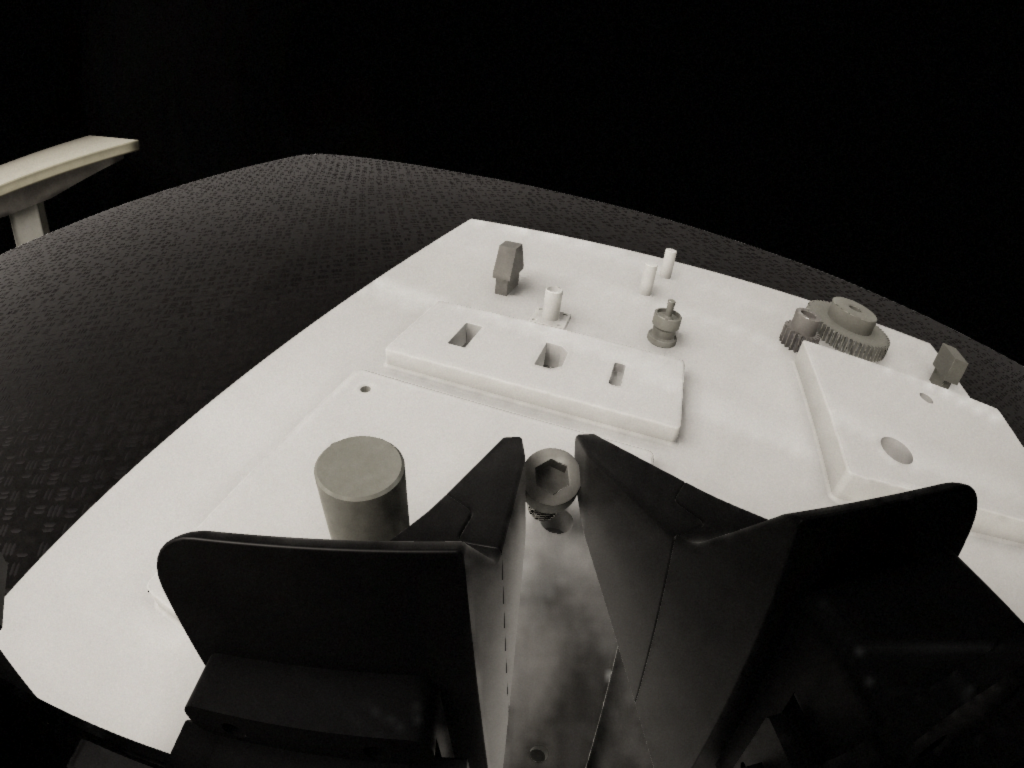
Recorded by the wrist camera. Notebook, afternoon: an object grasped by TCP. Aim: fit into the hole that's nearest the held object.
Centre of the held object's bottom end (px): (542, 505)
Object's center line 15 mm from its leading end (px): (547, 491)
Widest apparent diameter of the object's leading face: 31 px
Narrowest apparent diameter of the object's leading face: 30 px
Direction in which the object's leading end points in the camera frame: [-0.01, 0.45, 0.89]
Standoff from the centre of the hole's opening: 4.9 mm
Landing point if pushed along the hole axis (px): (540, 517)
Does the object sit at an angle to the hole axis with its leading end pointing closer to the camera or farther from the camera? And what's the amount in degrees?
28.3° farther
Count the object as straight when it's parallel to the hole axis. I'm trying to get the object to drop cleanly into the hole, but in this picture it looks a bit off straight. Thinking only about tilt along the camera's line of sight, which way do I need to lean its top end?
Away from the camera
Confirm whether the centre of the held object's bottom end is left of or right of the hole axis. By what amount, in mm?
4.5 mm left
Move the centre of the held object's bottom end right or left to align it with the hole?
Right
